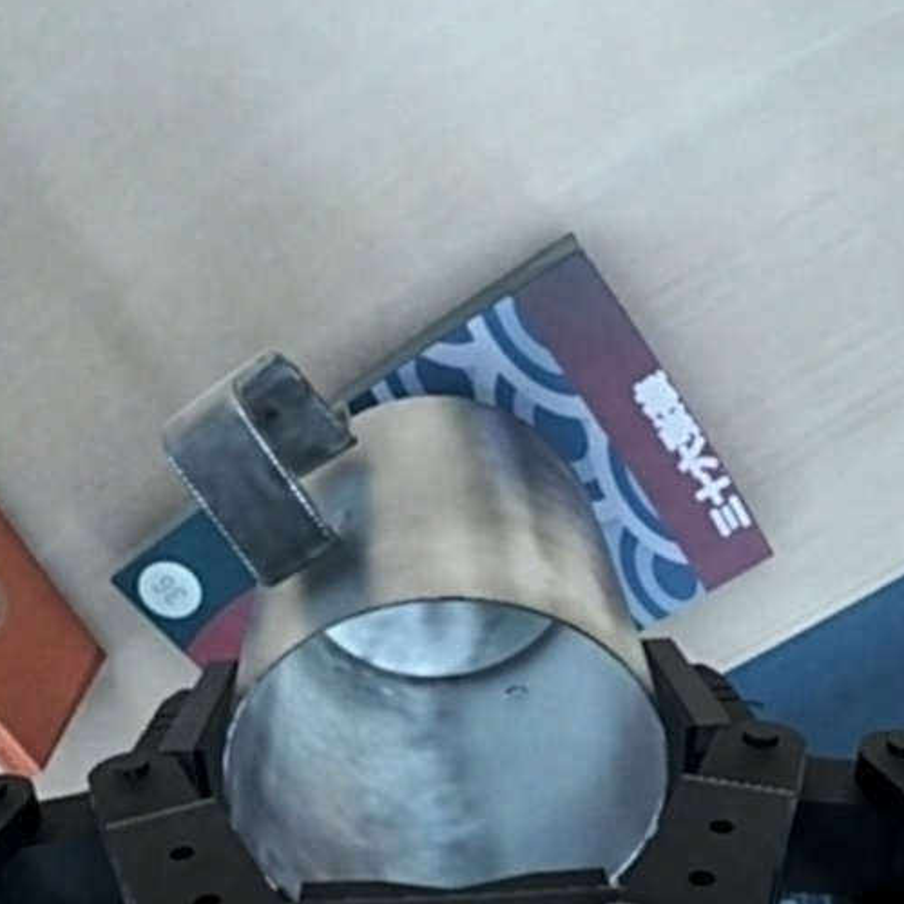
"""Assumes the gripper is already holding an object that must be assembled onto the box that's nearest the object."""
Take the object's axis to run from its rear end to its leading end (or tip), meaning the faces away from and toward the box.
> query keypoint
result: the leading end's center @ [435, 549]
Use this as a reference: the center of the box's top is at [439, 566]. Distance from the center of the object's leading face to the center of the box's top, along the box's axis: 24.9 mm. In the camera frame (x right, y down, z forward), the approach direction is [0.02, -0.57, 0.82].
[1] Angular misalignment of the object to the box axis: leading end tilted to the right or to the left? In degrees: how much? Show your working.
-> Leading end at [435, 549]
50 mm back along its center line: [441, 676]
If it were straight, that would be at [435, 696]
The difference has a component of 5.8 px to the right
At about 6.03 px/mm, that's 5.8 / 6.03 = 1.0 mm
Its rear end leans asin(1.0 / 50) = 1° that way, so its leading end points to the left
Final answer: Left, 1°
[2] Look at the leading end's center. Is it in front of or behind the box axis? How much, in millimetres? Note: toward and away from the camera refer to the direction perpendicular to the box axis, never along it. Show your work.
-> Leading end at [435, 549], box at [439, 566]
Gap along the axis ≈ 24.9 mm
Pushed straight on, it lands at [434, 497]
Its miss has a component of 68.7 px toward the viewer
Scale that way ≈ 3.63 px/mm
Offset = 68.7 / 3.63 = 18.9 mm
Final answer: In front, 18.9 mm
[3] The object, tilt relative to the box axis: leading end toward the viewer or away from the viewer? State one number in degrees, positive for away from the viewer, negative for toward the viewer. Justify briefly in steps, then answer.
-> If it were straight, the object would be seen about 29° from end-on
It's seen about 25° from end-on
Its rear end leans 29 - 25 = 4° toward the viewer, so its leading end points away from the viewer
Final answer: 4
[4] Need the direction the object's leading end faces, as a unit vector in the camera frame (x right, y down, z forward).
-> [0.00, -0.50, 0.87]
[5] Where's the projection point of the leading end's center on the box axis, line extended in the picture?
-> [440, 622]
